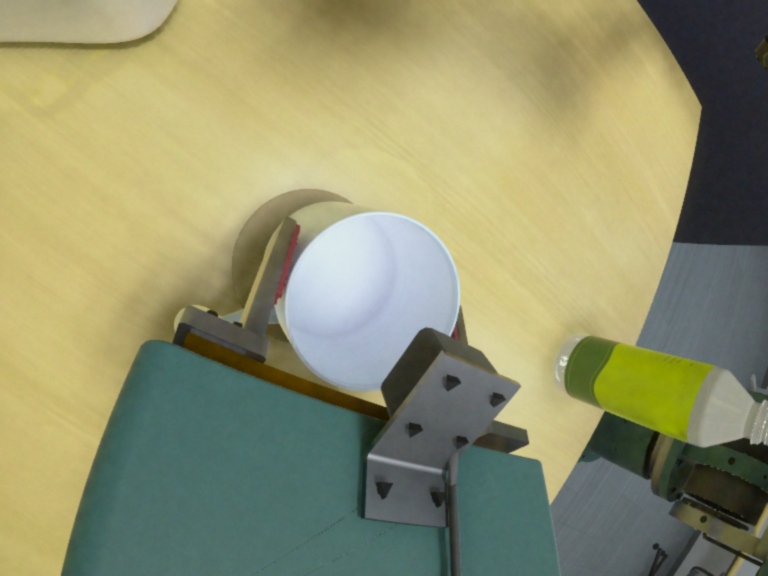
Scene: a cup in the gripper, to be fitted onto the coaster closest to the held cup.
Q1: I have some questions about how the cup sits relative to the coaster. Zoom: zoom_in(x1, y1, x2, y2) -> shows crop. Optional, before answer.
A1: zoom_in(130, 130, 430, 430)
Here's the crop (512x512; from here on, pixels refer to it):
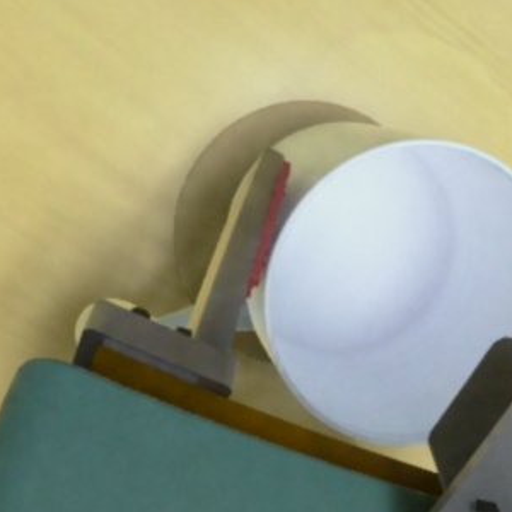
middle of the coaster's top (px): (309, 235)
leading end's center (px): (342, 240)
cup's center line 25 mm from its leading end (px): (358, 252)
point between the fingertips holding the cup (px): (412, 250)
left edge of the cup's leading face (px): (225, 242)
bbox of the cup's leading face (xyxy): [225, 122, 452, 351]
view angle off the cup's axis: 15°

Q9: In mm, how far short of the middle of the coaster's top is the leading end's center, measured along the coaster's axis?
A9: Hard to tell from nearly end-on: probably 0 to 12 mm. A side view would settle it.
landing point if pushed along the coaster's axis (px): (338, 239)
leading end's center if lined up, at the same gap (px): (313, 236)

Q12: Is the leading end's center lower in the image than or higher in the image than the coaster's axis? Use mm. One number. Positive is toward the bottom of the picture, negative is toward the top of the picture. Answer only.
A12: 2

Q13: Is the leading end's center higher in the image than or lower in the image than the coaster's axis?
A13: lower

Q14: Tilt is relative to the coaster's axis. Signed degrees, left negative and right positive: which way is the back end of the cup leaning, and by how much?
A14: -3°

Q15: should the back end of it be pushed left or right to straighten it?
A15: right

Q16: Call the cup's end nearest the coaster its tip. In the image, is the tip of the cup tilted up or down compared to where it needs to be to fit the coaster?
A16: up
